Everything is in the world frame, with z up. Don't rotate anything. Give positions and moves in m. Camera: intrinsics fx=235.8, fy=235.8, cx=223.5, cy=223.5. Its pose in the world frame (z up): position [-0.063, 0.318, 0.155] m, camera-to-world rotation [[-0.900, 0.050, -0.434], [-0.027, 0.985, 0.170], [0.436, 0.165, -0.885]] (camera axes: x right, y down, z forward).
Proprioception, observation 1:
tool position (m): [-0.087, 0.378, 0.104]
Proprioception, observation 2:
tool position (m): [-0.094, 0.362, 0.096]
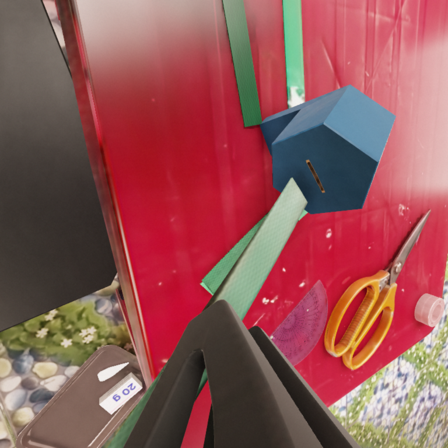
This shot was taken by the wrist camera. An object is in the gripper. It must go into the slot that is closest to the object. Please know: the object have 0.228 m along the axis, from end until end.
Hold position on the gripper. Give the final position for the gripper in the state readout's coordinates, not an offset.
[-0.094, 0.362, 0.096]
